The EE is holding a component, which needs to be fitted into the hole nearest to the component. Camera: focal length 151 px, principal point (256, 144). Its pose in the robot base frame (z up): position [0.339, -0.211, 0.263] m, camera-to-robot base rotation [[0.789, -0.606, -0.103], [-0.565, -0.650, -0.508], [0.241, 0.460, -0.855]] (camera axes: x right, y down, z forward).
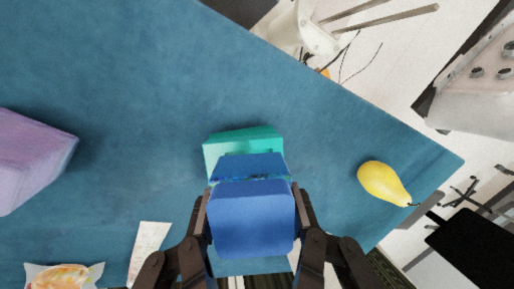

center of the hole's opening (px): (251, 173)
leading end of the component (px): (252, 180)
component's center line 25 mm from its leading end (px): (252, 196)
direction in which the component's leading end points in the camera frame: [-0.04, -0.37, 0.93]
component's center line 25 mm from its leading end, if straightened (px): (252, 192)
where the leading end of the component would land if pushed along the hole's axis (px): (251, 166)
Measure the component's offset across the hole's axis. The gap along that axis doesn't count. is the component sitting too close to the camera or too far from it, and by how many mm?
too close to the camera, 9.3 mm
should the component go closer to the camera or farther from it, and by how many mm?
farther from the camera, 9.3 mm
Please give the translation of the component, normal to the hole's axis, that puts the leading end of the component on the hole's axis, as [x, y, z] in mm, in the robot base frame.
[-6.6, -6.4, 2.2]
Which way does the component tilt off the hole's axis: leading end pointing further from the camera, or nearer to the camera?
nearer
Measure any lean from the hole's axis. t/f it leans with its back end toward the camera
false
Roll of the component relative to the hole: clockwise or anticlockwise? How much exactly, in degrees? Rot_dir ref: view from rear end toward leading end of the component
0.8° clockwise
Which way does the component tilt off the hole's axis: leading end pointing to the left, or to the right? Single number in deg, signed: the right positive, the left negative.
0.7
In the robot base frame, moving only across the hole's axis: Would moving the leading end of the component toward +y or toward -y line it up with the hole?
-y
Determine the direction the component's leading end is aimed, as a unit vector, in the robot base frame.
[0.10, -0.21, -0.97]
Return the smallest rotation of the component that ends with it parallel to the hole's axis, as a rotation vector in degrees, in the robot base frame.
[-6, 5, -2]
